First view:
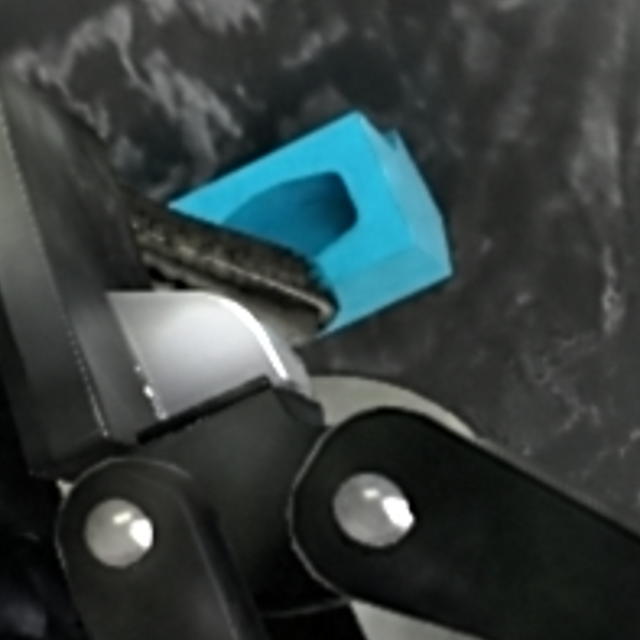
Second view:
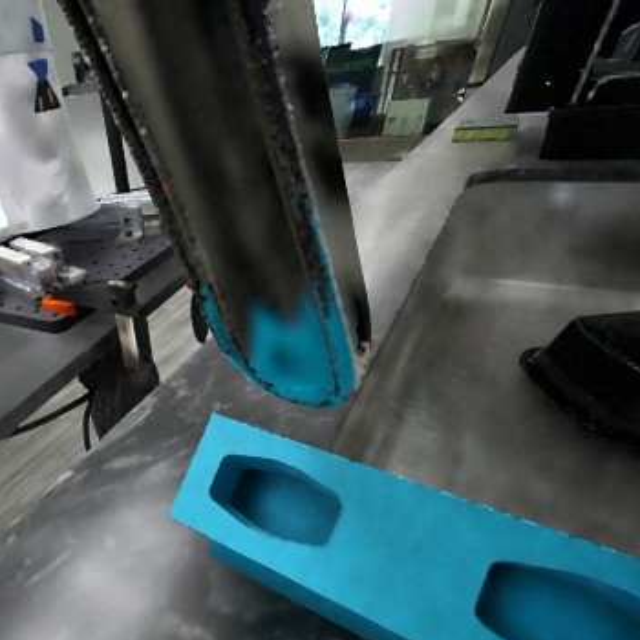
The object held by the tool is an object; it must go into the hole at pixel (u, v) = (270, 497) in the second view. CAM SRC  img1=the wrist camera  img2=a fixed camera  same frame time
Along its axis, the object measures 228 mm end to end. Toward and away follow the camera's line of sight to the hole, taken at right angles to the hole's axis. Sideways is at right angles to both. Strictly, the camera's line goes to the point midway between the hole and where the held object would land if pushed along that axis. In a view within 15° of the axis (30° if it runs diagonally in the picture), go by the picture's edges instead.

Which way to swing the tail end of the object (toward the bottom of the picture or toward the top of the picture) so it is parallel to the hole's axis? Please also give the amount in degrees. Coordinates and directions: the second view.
3.0° up

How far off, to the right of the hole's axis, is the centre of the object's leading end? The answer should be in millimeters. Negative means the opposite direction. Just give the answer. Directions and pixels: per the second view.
+9.2

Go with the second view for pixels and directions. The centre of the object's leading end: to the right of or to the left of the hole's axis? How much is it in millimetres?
9.2 mm right

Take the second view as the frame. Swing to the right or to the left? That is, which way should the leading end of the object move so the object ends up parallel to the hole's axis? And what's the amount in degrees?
0.2° right

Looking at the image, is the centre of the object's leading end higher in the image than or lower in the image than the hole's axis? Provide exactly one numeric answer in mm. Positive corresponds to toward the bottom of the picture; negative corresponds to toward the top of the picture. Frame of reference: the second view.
-18.0

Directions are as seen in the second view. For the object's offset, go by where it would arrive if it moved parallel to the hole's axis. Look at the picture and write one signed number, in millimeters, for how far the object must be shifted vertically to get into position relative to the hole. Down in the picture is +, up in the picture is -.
+18.0 mm
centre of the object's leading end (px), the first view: [301, 323]
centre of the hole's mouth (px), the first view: [282, 227]
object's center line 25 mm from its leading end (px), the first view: [240, 293]
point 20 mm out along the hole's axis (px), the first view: [242, 201]
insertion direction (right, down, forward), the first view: [0.29, 0.38, 0.88]
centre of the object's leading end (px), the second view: [303, 387]
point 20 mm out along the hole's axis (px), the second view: [248, 482]
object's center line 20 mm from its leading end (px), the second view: [288, 341]
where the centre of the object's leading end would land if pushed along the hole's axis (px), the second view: [309, 408]
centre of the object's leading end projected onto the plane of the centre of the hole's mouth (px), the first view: [323, 334]
